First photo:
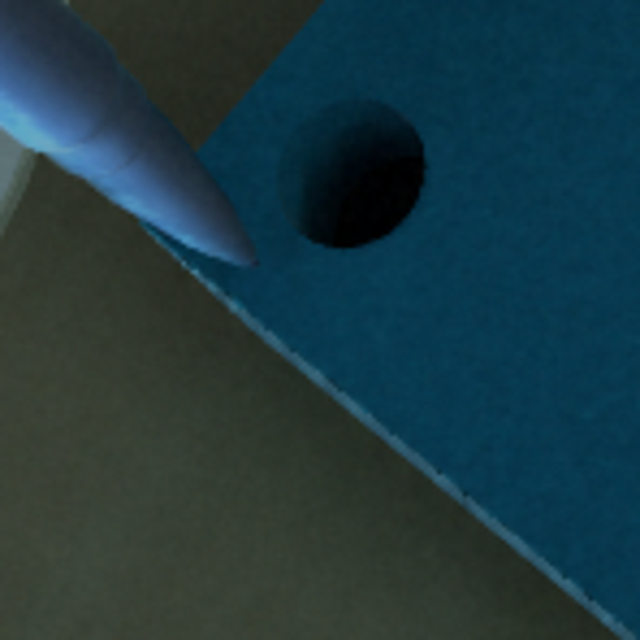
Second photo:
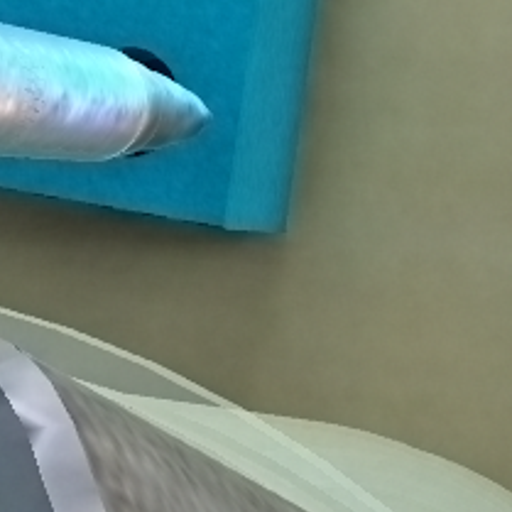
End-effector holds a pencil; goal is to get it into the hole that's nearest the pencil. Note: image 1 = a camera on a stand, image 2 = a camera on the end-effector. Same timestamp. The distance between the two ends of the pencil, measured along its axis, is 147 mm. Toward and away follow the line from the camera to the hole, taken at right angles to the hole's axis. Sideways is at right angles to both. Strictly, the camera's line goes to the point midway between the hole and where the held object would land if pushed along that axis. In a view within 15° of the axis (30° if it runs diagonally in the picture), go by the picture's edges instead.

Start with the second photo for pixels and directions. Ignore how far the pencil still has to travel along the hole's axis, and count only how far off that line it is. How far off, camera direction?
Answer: 8.6 mm too close to the camera.
